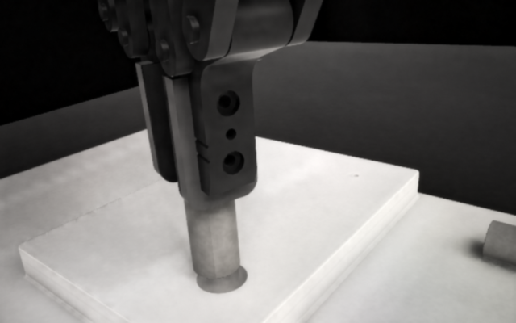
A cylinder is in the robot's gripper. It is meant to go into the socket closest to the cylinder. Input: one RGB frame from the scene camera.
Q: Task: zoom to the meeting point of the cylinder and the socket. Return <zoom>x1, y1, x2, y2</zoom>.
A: <zoom>140, 193, 270, 323</zoom>
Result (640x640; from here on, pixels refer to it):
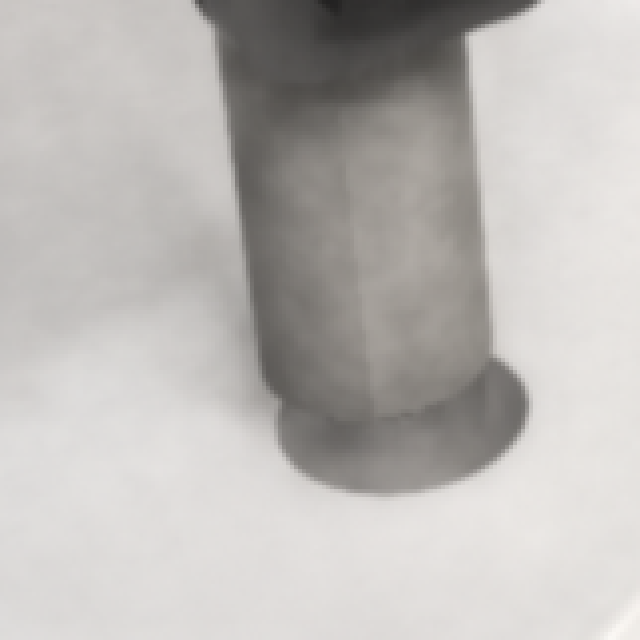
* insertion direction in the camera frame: [0.05, 0.93, 0.38]
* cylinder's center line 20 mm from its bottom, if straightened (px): [351, 95]
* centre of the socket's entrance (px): [402, 411]
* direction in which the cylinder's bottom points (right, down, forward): [0.06, 0.92, 0.39]
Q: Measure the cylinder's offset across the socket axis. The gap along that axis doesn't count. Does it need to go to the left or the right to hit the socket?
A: right
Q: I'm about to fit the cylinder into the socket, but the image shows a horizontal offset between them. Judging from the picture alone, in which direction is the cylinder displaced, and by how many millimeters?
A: Left, 1 mm.
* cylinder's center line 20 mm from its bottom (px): [348, 98]
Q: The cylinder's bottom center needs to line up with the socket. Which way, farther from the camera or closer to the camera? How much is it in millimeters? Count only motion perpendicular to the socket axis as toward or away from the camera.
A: closer, 4 mm
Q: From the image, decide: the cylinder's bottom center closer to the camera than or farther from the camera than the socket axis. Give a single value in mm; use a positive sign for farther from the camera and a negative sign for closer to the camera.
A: 4
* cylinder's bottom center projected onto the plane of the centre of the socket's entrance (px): [380, 382]
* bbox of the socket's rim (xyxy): [278, 338, 526, 492]
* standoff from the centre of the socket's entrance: 2 mm
